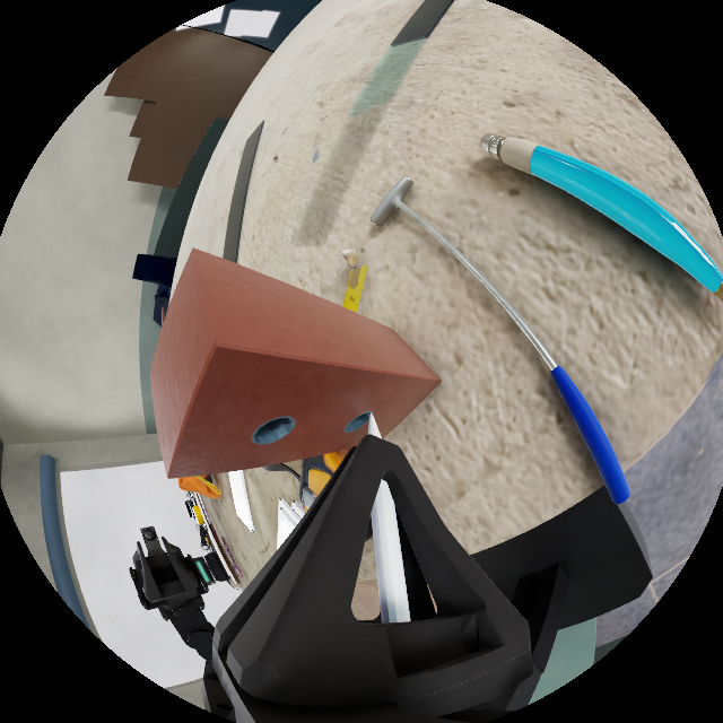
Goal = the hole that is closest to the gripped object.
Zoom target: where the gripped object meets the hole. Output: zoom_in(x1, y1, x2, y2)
zoom_in(310, 350, 430, 470)
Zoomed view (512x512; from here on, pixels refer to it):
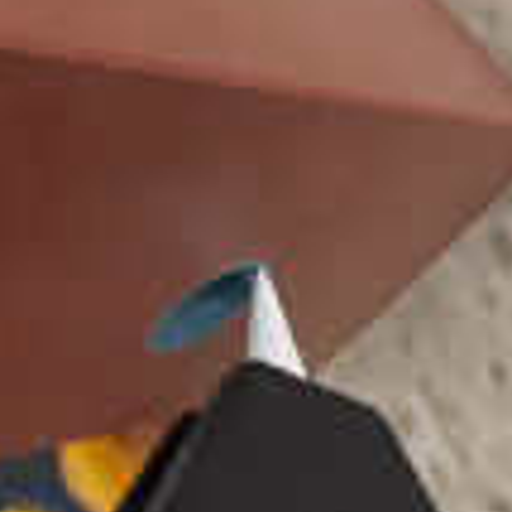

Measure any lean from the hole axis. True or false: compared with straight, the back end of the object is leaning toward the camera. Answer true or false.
true

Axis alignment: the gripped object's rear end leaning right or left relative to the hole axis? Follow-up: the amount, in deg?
23° left

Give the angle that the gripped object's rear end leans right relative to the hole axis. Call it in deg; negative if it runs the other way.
-23
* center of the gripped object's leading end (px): x=261, y=272
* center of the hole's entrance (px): x=209, y=308
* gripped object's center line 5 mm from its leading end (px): x=266, y=315
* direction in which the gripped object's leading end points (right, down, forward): [-0.07, -0.63, 0.77]
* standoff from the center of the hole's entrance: 1.3 mm
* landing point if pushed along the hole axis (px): x=253, y=262
